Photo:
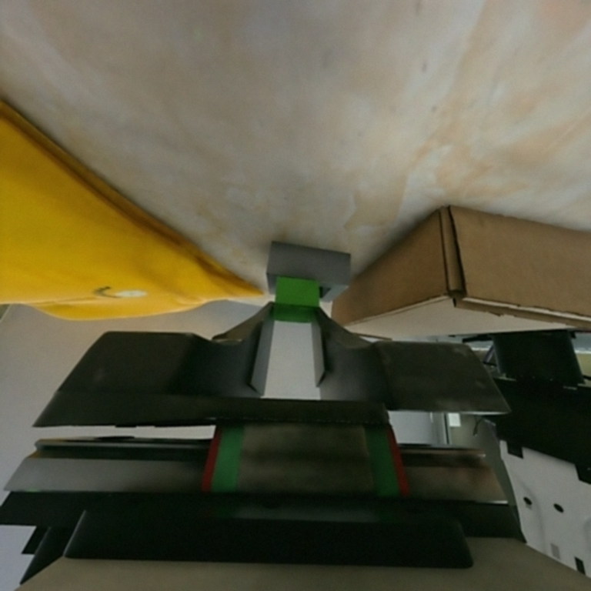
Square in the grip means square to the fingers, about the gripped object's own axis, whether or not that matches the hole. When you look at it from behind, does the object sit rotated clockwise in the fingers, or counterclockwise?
clockwise
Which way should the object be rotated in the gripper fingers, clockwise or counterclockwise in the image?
Counterclockwise
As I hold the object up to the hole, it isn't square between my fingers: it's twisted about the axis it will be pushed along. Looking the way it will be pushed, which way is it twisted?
Clockwise
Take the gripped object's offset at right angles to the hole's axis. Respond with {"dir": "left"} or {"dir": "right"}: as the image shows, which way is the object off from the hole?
{"dir": "left"}
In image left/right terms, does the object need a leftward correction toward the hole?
No
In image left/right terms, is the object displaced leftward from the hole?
Yes
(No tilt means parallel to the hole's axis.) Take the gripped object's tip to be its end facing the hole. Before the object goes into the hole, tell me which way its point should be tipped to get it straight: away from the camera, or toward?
Toward
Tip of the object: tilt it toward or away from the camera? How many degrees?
Toward, 14°
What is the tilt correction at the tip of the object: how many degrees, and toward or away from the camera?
14° toward the camera
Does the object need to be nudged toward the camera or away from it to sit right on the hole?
Away from it
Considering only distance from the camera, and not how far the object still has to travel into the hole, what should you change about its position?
Move it farther from the camera
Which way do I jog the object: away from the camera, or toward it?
away
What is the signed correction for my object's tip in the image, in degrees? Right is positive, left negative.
5°
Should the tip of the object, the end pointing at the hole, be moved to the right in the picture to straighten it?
Yes
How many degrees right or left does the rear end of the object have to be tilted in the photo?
5° left.
